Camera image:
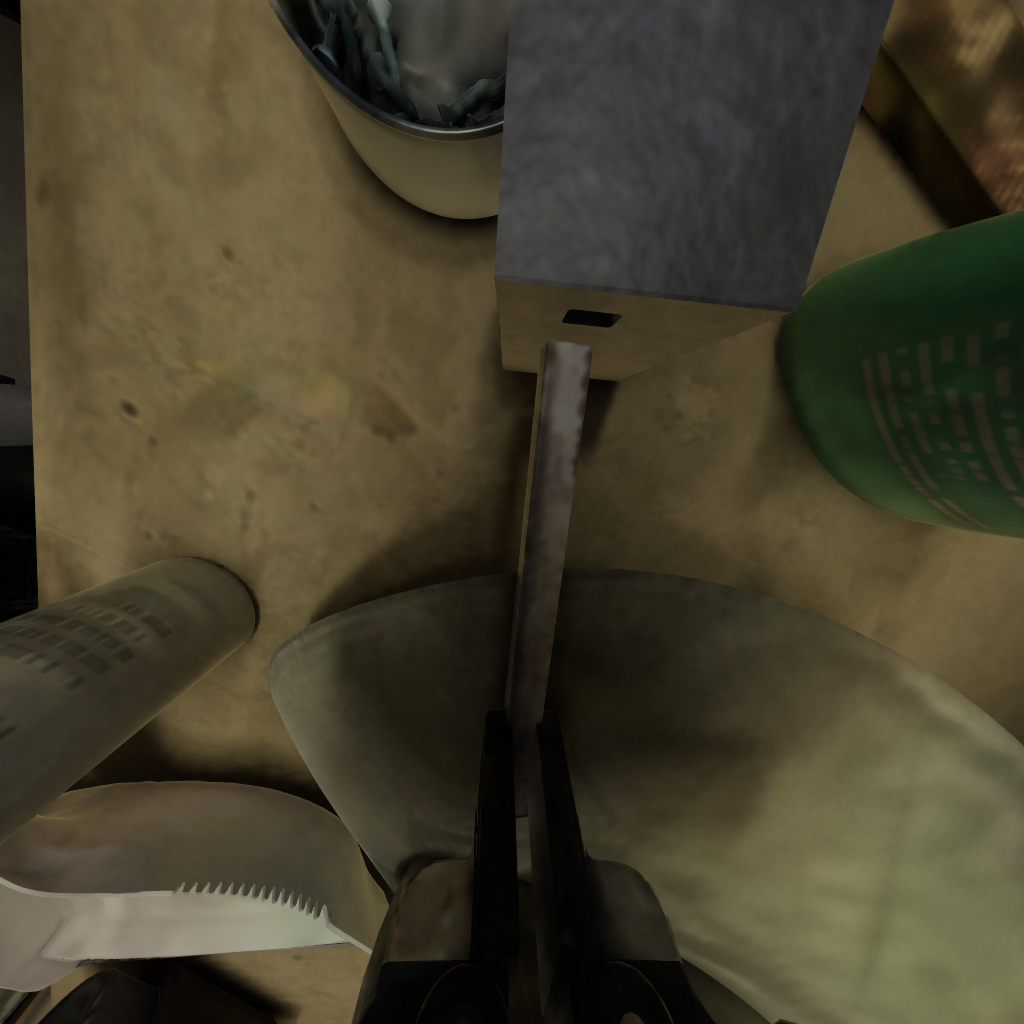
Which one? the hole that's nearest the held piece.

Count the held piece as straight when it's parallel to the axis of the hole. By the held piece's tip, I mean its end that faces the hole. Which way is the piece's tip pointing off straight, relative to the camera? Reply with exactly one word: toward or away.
away
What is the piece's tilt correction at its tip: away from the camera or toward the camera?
The tip needs 3° toward the camera.
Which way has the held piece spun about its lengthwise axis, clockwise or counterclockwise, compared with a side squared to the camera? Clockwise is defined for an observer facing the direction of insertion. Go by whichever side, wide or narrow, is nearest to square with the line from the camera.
clockwise
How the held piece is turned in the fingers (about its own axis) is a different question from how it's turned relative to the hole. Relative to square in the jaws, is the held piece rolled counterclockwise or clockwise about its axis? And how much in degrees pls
clockwise, 6 degrees
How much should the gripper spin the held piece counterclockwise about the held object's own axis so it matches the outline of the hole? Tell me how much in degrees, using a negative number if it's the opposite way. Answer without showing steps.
+7
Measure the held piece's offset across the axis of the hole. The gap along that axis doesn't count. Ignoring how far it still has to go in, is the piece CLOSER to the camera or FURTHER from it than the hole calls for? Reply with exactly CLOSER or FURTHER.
CLOSER
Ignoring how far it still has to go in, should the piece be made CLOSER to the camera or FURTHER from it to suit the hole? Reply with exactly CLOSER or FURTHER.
FURTHER
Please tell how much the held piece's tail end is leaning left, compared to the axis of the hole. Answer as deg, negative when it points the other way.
0
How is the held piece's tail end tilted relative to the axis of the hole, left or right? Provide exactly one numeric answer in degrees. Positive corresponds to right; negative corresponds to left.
0
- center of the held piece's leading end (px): (566, 346)
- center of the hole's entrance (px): (590, 319)
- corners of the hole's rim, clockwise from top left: (568, 308), (624, 314), (610, 327), (561, 322)
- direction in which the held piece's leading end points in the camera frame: [0.09, -0.97, -0.23]
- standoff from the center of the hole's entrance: 5.2 mm
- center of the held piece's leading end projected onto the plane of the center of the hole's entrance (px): (570, 315)
